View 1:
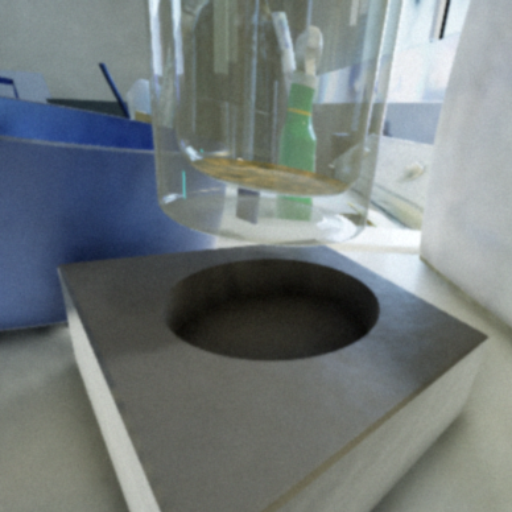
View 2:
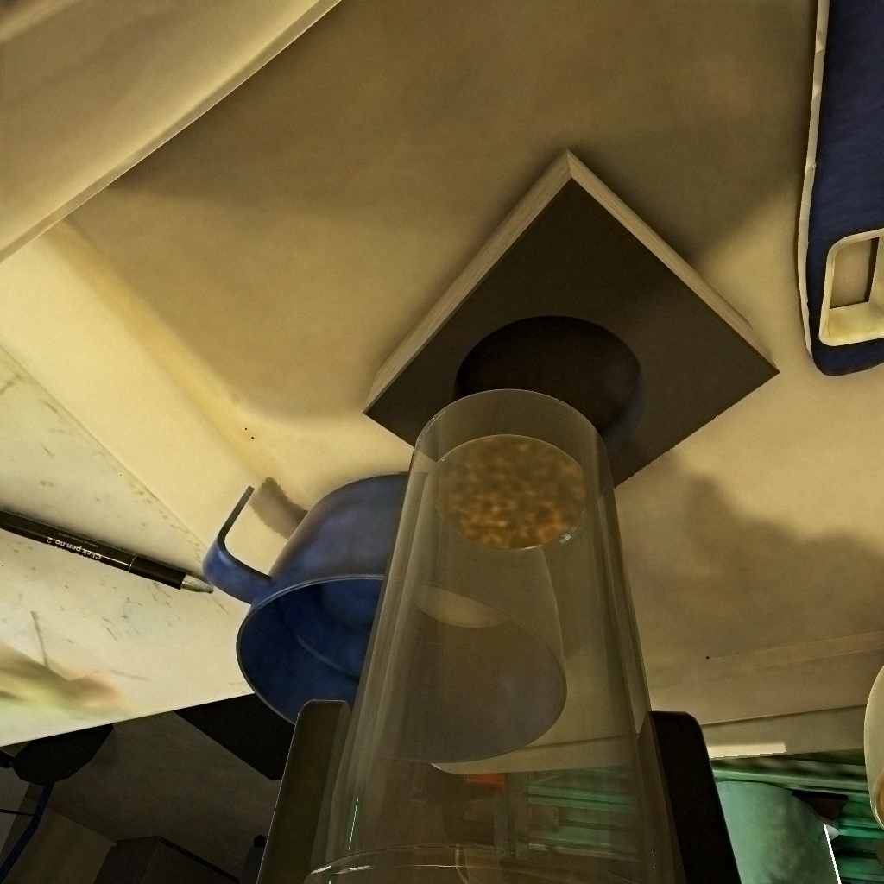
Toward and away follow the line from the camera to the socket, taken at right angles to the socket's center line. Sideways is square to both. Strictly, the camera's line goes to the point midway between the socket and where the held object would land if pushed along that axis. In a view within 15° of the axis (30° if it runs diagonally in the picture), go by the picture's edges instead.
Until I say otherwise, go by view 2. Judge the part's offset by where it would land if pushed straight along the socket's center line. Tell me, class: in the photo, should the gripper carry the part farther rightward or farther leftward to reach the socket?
It should carry it farther rightward.
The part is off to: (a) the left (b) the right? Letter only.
a
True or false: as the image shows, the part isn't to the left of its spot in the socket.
False
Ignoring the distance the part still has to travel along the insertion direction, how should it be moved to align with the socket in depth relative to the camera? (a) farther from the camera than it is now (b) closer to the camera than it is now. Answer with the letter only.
b
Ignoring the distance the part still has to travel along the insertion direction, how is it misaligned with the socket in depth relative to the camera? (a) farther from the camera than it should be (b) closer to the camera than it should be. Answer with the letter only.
a
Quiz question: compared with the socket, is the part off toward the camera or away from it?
Away from it
